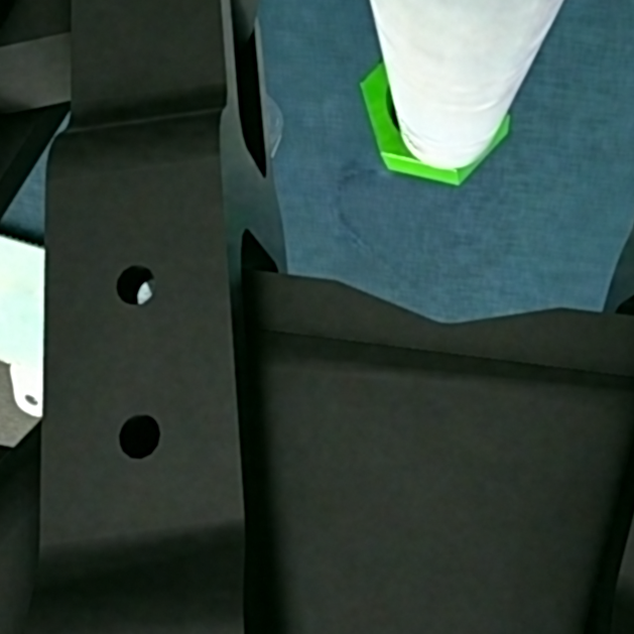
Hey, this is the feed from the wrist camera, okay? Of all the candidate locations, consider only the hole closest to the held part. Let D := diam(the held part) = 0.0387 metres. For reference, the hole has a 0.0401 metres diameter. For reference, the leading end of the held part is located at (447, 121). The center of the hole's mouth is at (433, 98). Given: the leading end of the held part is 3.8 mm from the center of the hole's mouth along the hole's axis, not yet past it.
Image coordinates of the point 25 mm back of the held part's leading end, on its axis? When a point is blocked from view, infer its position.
(448, 111)
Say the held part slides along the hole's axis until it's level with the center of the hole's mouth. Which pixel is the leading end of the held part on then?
(447, 123)
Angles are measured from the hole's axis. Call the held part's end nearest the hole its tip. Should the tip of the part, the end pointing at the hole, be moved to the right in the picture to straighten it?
Yes
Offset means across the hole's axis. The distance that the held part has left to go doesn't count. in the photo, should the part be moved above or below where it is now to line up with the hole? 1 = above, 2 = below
1
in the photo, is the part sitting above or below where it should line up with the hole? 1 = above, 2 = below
2
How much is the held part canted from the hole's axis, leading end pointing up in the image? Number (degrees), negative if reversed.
5
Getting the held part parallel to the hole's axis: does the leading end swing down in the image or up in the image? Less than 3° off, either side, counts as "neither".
Down
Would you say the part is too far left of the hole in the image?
No
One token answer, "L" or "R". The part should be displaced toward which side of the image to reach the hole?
L
